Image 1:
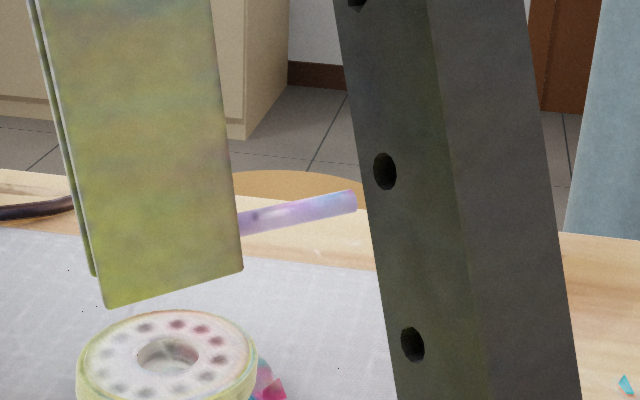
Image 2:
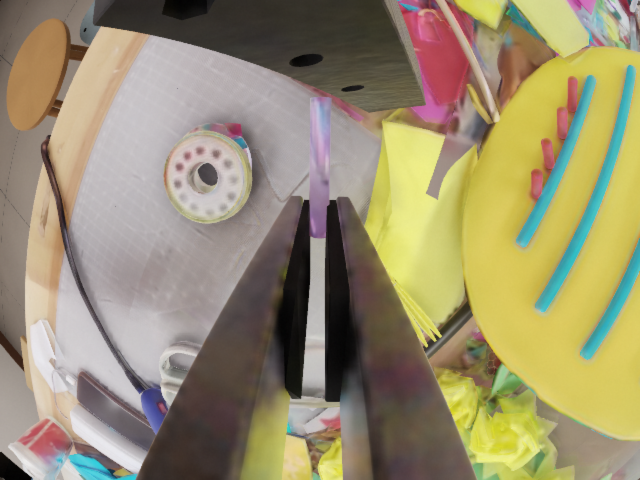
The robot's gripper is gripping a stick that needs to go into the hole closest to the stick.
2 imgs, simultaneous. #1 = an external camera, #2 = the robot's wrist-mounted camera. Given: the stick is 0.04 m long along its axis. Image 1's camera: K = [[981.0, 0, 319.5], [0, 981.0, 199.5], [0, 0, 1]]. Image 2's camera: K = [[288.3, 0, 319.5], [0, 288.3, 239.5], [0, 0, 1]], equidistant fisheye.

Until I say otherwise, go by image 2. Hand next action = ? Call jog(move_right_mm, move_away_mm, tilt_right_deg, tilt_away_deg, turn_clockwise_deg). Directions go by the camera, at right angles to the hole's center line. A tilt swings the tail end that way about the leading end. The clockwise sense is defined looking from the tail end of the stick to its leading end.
jog(-2.4, -4.4, 9, -5, 0)
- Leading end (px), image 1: [352, 200]
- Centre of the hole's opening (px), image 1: [384, 171]
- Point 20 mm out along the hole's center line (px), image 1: [311, 186]
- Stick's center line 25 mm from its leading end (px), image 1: [248, 223]
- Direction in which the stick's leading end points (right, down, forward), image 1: [0.92, -0.20, 0.34]
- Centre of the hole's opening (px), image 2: [306, 60]
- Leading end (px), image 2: [320, 97]
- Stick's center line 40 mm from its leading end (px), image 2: [318, 233]
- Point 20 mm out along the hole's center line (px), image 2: [316, 130]
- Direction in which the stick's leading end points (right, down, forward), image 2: [0.01, -0.94, -0.34]
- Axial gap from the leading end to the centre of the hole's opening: 10 mm
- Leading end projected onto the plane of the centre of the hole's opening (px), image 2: [315, 64]
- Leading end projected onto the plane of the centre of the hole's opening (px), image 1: [389, 192]
